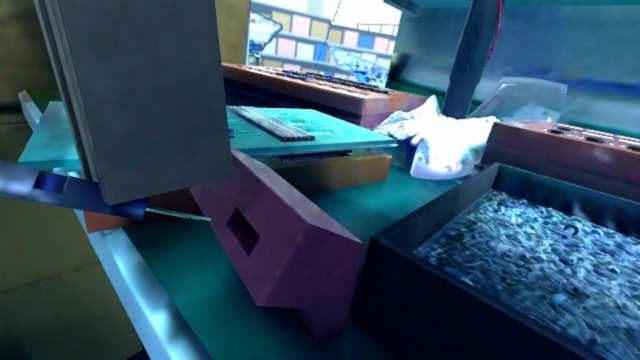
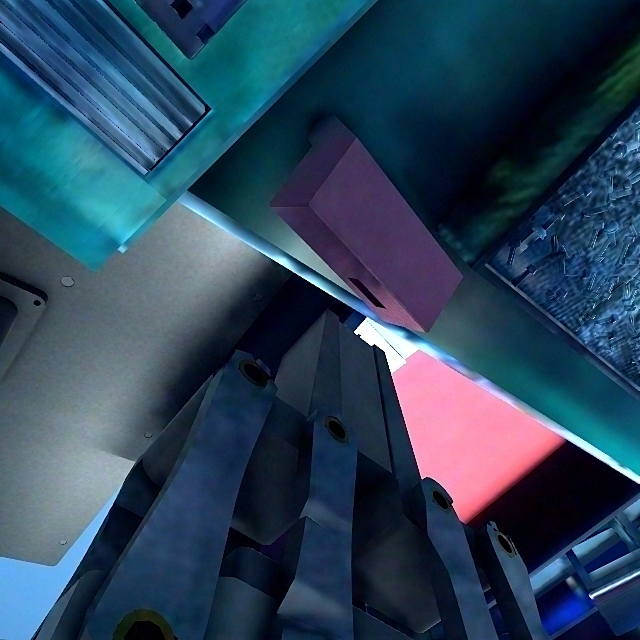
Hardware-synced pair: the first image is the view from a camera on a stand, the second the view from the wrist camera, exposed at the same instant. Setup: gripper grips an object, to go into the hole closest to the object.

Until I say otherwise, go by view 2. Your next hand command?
Swing the object's rear end 4° nearer to the camera, pivoting on its leading end. Roll it 27° clockwise, as seen from its rear end. Then push it straight in.
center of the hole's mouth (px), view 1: (242, 230)
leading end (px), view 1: (198, 218)
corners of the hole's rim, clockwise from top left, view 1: (236, 207), (260, 237), (248, 256), (226, 223)
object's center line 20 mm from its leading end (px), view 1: (101, 199)
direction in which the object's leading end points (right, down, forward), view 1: [0.64, 0.28, 0.71]
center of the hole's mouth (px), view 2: (367, 293)
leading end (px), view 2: (346, 325)
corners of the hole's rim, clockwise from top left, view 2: (347, 277), (358, 279), (386, 309), (375, 306)
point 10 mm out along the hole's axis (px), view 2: (351, 317)
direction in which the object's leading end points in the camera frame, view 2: [0.57, -0.81, 0.13]
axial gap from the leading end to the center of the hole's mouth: 13 mm
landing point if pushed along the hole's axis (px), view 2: (367, 293)
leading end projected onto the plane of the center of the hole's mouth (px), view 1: (242, 230)

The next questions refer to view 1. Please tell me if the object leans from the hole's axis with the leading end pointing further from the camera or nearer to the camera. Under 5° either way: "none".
none

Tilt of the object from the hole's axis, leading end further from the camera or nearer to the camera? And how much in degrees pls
0°
